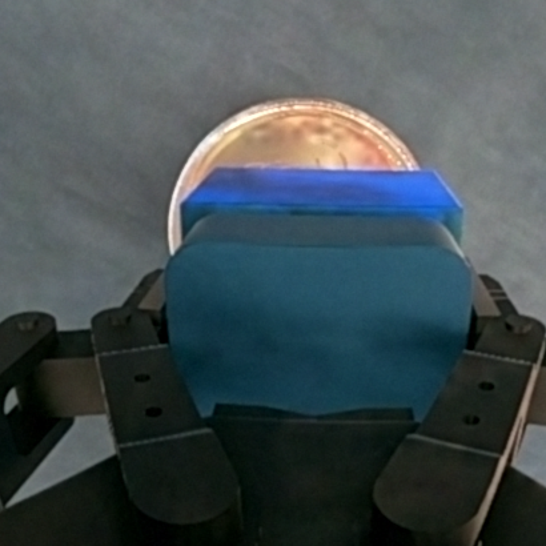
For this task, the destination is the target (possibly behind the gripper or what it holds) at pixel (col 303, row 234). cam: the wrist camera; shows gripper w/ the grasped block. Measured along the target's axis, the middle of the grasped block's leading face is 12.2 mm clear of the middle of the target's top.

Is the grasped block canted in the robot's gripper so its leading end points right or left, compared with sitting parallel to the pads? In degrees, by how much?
0°
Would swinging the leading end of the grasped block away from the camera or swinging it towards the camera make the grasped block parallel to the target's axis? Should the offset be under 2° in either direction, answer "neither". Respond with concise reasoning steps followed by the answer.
Leading end at (322, 274)
50 mm back along its center line: (317, 363)
If it were straight, that would be at (351, 349)
The difference has a component of 3.1 px away from the camera
At about 4.15 px/mm, that's 3.1 / 4.15 = 0.7 mm
Its back end leans asin(0.7 / 50) = 1° that way, so its leading end points towards the camera
Final answer: neither
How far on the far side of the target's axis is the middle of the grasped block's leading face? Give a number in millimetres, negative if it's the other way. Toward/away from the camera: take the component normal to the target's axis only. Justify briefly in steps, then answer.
Leading end at (322, 274), target at (303, 234)
Gap along the axis ≈ 12.2 mm
Pushed straight on, it lands at (318, 261)
Its miss has a component of 30.0 px away from the camera
Scale that way ≈ 3.1 px/mm
Offset = 30.0 / 3.1 = 9.7 mm
Final answer: 9.7
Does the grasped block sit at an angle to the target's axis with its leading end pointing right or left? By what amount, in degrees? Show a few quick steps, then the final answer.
Leading end at (322, 274)
50 mm back along its center line: (317, 363)
If it were straight, that would be at (351, 349)
The difference has a component of 37.1 px left
At about 4.79 px/mm, that's 37.1 / 4.79 = 7.7 mm
Its back end leans asin(7.7 / 50) = 9° that way, so its leading end points right
Final answer: 9° right
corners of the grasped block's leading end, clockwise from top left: (212, 166), (436, 170), (421, 366), (221, 361)
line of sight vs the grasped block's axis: 23°
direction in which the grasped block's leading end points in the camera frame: [0.04, -0.16, 0.99]
